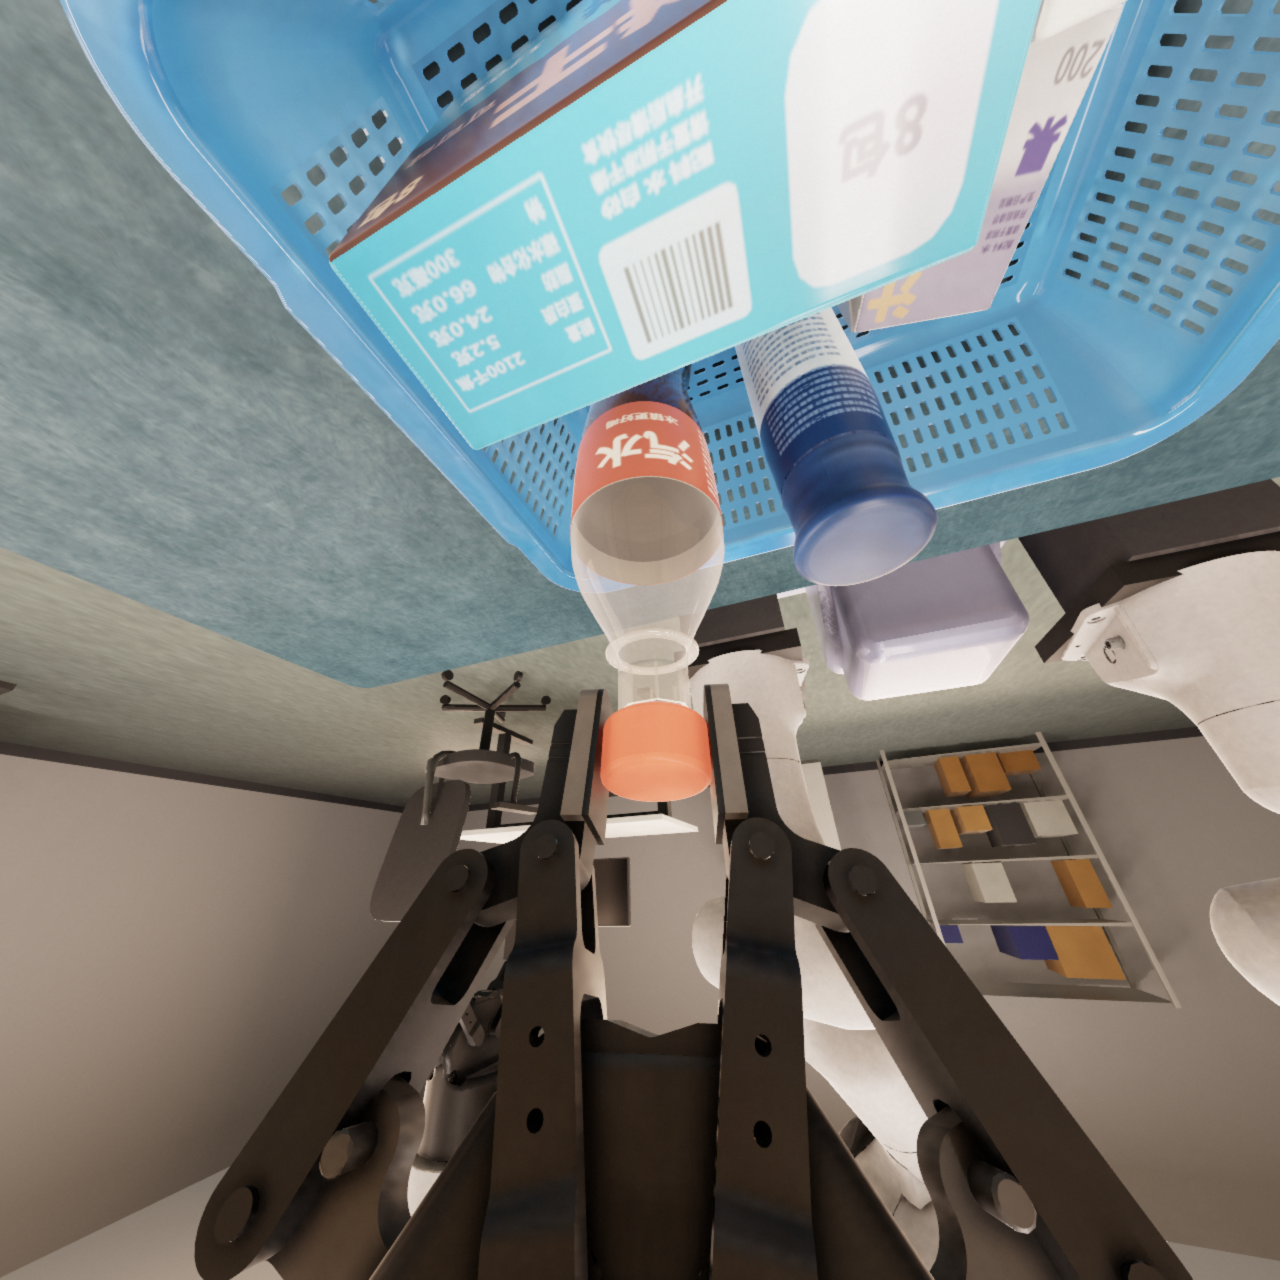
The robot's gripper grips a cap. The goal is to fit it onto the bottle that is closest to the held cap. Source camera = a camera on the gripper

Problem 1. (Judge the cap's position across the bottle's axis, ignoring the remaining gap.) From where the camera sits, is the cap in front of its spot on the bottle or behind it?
in front

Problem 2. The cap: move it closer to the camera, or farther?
Farther

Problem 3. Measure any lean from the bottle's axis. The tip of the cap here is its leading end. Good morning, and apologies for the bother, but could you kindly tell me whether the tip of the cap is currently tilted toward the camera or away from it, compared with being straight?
Away

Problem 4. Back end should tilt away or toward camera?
away
